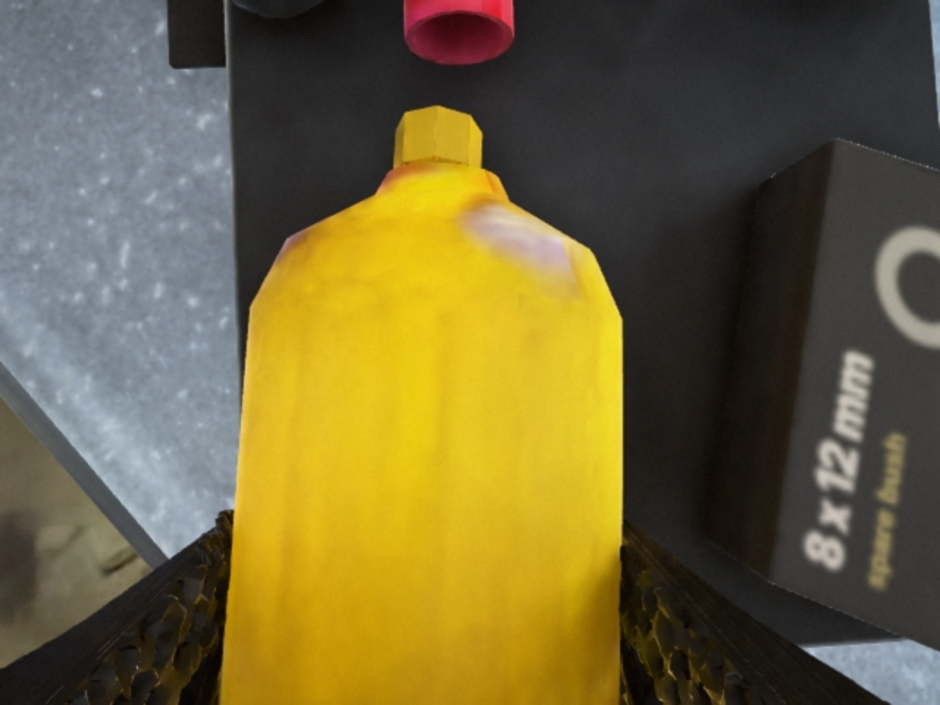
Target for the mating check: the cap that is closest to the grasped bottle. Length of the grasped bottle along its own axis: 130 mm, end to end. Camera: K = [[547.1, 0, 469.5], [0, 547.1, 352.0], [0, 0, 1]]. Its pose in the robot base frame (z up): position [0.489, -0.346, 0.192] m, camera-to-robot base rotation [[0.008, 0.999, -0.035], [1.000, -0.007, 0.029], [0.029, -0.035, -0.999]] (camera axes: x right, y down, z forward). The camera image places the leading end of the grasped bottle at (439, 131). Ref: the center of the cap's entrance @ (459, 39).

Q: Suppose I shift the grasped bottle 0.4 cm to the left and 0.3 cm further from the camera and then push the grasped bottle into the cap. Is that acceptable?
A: No. That move goes the wrong way. Tilt the grasped bottle's tail end 3° to the right and 12° further from the camera, pivoting on its leading end. Shift the grasped bottle 0.4 cm to the right and 0.3 cm further from the camera. Then guide it straight in.
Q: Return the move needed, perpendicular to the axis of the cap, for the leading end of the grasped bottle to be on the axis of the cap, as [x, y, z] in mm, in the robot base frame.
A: [-0.2, 3.7, -2.9]
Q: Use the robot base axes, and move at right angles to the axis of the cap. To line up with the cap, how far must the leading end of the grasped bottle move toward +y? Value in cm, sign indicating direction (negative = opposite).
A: 0.4
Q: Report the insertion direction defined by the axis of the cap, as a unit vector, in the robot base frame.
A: [-1.00, 0.00, 0.08]
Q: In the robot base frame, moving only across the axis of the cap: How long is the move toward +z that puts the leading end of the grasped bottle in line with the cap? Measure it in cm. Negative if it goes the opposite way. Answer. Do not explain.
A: -0.3
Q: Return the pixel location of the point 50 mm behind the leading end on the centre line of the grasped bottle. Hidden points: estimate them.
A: (425, 412)
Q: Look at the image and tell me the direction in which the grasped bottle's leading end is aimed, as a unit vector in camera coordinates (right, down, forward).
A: [0.04, -0.99, 0.16]
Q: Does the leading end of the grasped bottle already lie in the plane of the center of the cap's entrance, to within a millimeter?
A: No
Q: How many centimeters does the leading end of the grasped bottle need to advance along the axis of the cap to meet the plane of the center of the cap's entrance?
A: 1.8 cm
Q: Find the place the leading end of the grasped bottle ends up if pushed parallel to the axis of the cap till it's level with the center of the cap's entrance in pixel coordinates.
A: (438, 30)
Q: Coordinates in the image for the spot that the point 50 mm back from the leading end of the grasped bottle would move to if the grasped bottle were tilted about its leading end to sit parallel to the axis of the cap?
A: (441, 409)
